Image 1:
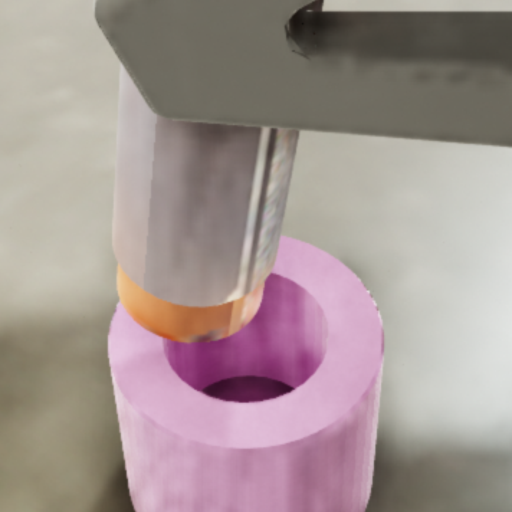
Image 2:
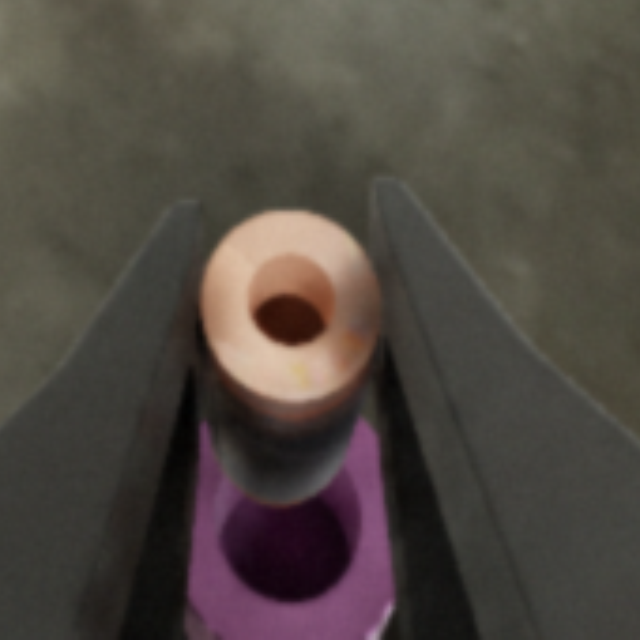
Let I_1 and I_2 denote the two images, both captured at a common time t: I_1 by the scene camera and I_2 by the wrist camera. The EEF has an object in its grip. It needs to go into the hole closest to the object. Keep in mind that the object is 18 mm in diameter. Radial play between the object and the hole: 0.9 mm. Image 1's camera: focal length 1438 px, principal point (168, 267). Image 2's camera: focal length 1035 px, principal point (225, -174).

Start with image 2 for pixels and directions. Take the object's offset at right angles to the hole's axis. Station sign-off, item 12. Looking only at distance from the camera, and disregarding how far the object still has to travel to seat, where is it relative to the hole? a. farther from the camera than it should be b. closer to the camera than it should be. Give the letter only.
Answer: a
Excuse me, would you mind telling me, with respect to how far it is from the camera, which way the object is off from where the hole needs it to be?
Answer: Too far from the camera
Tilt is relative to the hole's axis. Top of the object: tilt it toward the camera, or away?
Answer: Away
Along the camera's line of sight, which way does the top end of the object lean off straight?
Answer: Toward the camera
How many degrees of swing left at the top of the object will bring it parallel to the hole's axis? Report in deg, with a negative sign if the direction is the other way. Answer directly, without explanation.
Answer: +1
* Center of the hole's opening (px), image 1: (245, 333)
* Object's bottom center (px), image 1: (189, 287)
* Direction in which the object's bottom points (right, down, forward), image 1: [-0.06, 0.64, 0.76]
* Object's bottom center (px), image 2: (277, 433)
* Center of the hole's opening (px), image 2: (287, 513)
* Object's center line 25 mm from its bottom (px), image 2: (282, 387)
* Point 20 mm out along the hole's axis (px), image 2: (292, 464)
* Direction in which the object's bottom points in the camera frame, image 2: [0.02, 0.66, 0.75]
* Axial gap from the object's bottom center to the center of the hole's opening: 11.2 mm
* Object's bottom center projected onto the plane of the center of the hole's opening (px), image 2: (275, 461)
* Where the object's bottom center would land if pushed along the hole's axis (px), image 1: (194, 347)
